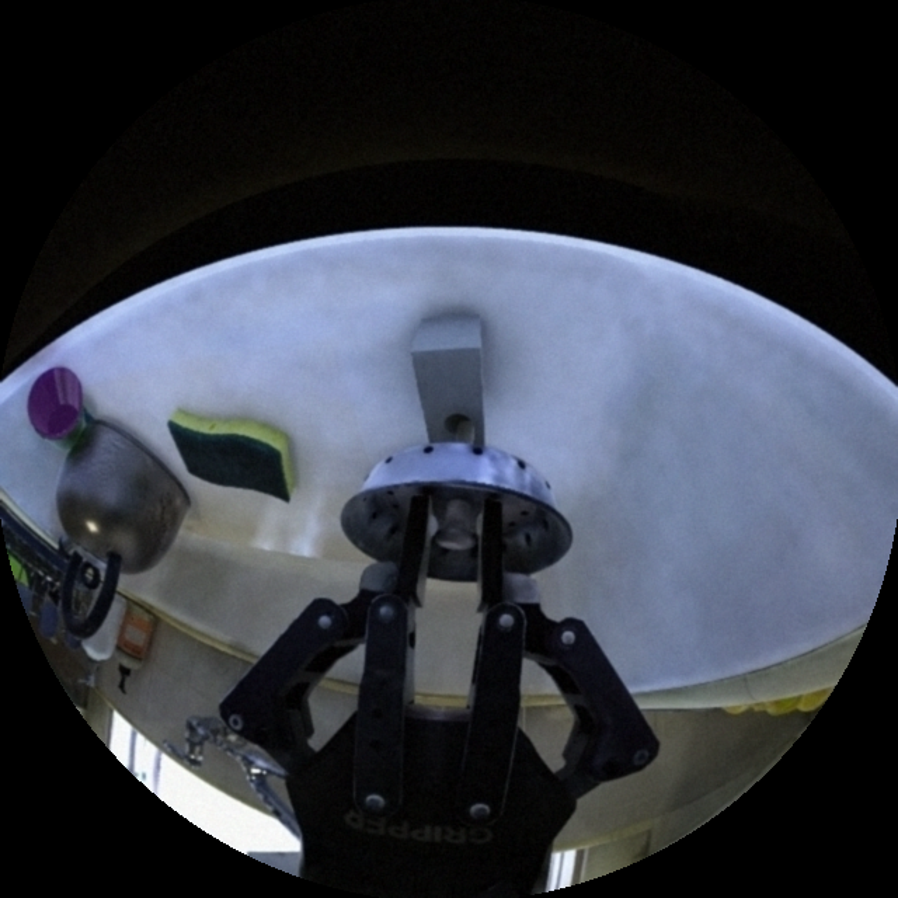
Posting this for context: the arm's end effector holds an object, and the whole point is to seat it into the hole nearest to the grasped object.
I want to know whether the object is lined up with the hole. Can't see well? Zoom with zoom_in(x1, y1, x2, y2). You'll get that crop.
zoom_in(370, 360, 520, 510)
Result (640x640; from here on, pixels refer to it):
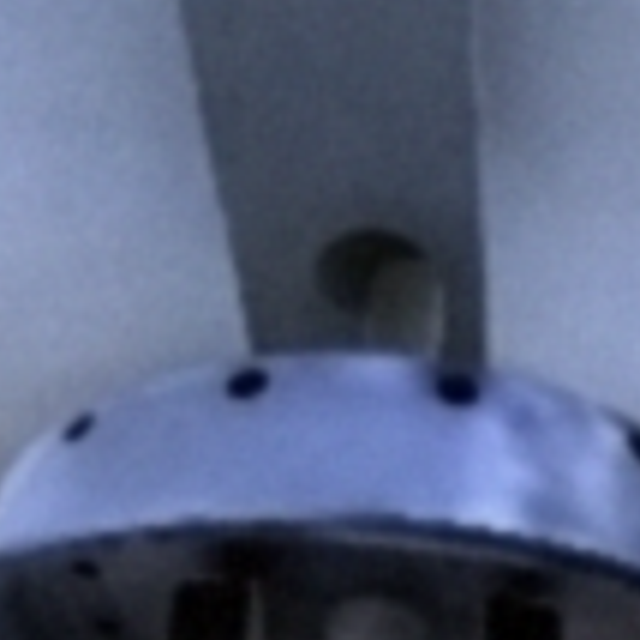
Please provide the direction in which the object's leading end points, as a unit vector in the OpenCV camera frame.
[0.10, -0.75, 0.66]
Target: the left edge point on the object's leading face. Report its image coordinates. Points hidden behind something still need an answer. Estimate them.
(372, 275)
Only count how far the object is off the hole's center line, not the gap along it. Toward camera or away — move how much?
2.0 mm away from the camera.
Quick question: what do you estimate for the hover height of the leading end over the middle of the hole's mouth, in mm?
2.3
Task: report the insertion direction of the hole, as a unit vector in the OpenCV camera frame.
[0.07, -0.73, 0.68]
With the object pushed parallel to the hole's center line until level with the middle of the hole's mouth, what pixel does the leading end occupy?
(408, 264)
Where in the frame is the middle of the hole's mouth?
(373, 275)
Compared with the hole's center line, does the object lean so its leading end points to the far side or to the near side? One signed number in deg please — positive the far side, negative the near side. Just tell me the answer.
-1
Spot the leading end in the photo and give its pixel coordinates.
(407, 278)
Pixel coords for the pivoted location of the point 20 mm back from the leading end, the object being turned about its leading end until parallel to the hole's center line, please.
(402, 416)
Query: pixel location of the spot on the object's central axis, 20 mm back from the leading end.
(395, 418)
